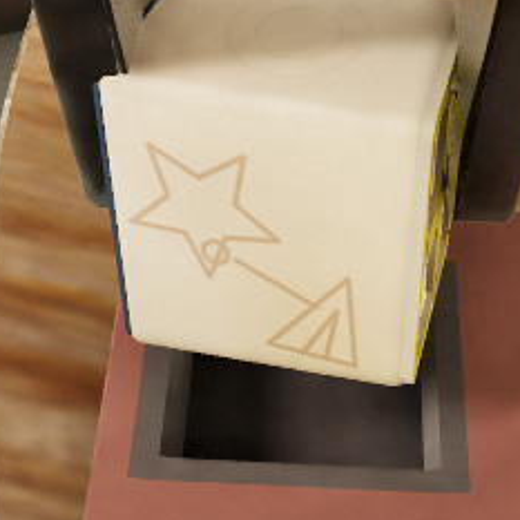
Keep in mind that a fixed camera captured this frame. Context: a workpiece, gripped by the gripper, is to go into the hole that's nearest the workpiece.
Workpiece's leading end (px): (299, 291)
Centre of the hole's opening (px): (305, 359)
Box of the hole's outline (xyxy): [158, 260, 441, 469]
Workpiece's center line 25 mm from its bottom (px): (300, 79)
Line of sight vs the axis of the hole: 42 deg
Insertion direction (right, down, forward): [-0.09, 0.56, 0.82]
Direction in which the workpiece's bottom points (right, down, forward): [-0.09, 0.71, 0.70]
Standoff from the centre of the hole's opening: 9.9 mm
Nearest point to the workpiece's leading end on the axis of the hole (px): (305, 301)
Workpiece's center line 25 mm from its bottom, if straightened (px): (298, 105)
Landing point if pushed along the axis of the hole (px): (299, 350)
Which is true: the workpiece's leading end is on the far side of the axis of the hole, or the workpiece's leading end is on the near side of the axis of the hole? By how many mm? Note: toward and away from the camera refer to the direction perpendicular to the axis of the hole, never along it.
Far side, 1.5 mm
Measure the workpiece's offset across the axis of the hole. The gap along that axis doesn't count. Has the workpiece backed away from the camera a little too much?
Yes
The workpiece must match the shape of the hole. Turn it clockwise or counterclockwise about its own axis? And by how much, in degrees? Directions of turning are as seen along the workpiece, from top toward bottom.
Counterclockwise, 11 deg
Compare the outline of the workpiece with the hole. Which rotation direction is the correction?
Counterclockwise
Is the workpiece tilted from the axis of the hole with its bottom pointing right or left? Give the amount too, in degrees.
0 deg
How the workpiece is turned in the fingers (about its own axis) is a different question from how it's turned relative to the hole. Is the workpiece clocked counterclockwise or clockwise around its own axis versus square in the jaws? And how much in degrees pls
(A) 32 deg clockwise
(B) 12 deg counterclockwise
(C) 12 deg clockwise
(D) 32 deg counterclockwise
C
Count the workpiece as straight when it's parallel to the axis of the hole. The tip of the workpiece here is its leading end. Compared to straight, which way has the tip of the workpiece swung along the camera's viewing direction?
Toward the camera
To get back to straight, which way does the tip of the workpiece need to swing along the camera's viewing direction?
Away from the camera
